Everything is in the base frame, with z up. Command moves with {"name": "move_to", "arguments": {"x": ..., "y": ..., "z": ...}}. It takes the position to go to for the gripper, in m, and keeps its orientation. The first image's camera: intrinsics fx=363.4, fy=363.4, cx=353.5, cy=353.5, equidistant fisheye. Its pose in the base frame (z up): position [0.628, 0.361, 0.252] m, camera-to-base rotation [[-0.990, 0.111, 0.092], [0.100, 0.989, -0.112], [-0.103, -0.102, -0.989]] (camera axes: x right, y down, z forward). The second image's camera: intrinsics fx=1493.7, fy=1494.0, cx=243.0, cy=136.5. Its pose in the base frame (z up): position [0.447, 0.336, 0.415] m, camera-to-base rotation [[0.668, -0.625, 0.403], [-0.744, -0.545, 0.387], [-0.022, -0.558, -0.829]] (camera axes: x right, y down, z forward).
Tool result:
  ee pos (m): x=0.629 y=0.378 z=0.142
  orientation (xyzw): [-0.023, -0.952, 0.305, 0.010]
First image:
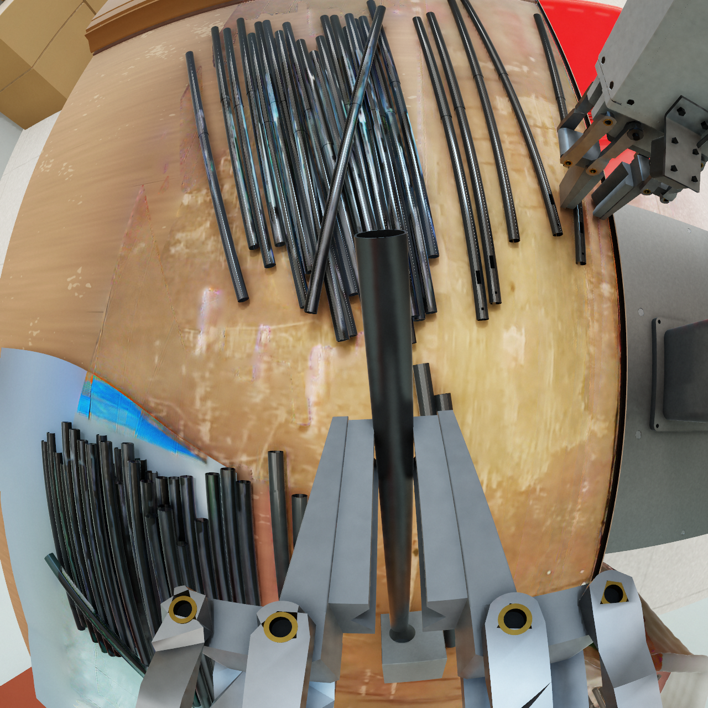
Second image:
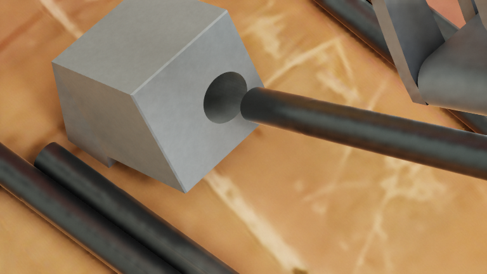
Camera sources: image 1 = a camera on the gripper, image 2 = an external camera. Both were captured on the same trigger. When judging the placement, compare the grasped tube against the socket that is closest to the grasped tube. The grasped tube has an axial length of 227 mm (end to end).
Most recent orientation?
[-0.023, -0.952, 0.305, 0.010]

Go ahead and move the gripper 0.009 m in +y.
{"name": "move_to", "arguments": {"x": 0.629, "y": 0.387, "z": 0.142}}
